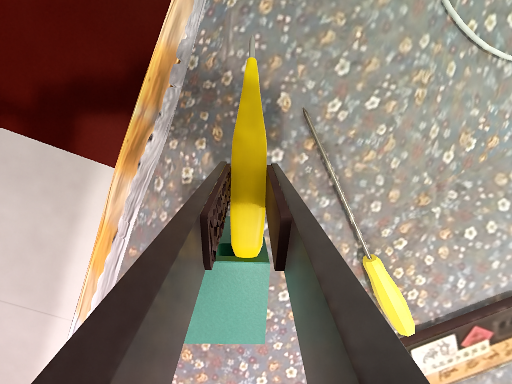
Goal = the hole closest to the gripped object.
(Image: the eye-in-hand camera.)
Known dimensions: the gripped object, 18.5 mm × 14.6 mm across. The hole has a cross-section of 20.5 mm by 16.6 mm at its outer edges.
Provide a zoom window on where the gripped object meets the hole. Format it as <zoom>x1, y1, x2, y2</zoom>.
<zoom>180, 140, 350, 310</zoom>
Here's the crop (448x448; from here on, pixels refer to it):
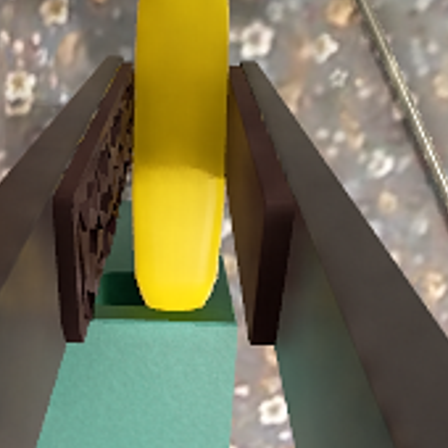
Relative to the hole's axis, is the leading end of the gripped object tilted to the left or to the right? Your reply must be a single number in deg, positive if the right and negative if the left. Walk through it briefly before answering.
Leading end at (175, 298)
50 mm back along its center line: (182, 62)
If it were straight, that would be at (186, 62)
The difference has a component of 4.0 px to the left
At about 5.01 px/mm, that's 4.0 / 5.01 = 0.8 mm
Its tail end leans asin(0.8 / 50) = 1° that way, so its leading end points to the right
Final answer: 1
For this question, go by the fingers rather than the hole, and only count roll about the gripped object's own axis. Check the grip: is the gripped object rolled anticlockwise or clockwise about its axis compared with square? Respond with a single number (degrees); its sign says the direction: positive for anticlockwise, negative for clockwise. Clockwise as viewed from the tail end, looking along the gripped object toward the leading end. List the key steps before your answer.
Across its leading end, its midline runs from (142, 298) to (207, 298)
Square in the fingers, that would run from (142, 298) to (207, 299)
So it's rolled about 2° anticlockwise
Final answer: 2
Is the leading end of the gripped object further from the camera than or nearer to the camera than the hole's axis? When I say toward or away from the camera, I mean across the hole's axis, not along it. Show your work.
Leading end at (175, 298), hole at (141, 288)
Gap along the axis ≈ 2.2 mm
Pushed straight in, it lands at (174, 308)
Its miss has a component of 19.8 px nearer to the camera
Scale that way ≈ 2.18 px/mm
Offset = 19.8 / 2.18 = 9.1 mm
Final answer: nearer
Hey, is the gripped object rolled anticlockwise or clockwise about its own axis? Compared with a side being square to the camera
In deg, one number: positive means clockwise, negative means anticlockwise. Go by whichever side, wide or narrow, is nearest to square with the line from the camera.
-1
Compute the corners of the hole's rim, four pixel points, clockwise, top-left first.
(103, 271), (185, 274), (186, 307), (90, 304)
